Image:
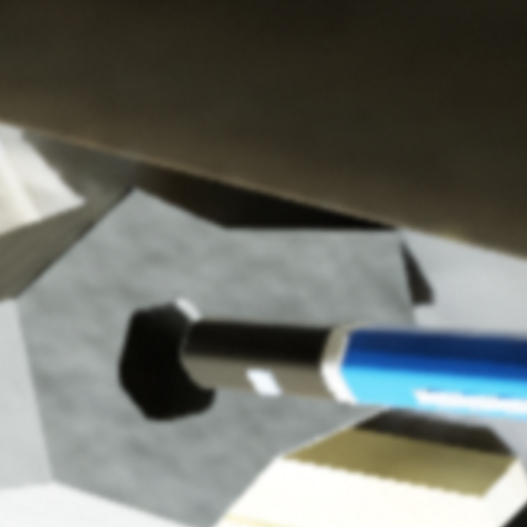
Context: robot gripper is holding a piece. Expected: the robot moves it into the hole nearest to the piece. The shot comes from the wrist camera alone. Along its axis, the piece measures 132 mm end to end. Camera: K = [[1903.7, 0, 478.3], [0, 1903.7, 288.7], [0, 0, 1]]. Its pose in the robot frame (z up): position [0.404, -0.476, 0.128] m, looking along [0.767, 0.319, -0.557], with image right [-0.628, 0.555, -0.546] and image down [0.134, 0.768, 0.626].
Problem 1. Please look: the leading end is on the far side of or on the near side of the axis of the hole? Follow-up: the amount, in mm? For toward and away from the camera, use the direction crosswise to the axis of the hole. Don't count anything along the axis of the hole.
2 mm to the near side
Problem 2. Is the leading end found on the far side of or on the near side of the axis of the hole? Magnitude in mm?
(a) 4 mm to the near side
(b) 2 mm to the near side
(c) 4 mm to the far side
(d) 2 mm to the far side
b
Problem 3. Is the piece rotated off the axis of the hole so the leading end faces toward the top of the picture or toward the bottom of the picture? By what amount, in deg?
10° up
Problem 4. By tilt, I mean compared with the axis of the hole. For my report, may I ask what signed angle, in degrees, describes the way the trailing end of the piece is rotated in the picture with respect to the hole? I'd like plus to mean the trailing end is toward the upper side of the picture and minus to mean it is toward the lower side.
-10°
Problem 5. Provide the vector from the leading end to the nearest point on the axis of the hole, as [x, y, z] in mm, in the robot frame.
[0.0, 1.3, -1.1]
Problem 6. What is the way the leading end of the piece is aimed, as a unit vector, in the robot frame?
[0.98, -0.21, 0.00]
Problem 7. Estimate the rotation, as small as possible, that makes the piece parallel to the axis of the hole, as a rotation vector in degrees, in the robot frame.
[0, 0, 12]
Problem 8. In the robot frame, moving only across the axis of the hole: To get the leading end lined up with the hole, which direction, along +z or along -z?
-z
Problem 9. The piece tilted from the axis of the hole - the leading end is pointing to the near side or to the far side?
near side
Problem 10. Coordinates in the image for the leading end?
(201, 349)
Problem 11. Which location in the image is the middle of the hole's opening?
(171, 361)
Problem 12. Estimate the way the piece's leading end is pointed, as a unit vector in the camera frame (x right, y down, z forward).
[-0.73, -0.03, 0.68]
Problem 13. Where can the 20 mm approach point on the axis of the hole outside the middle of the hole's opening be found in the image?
(270, 340)
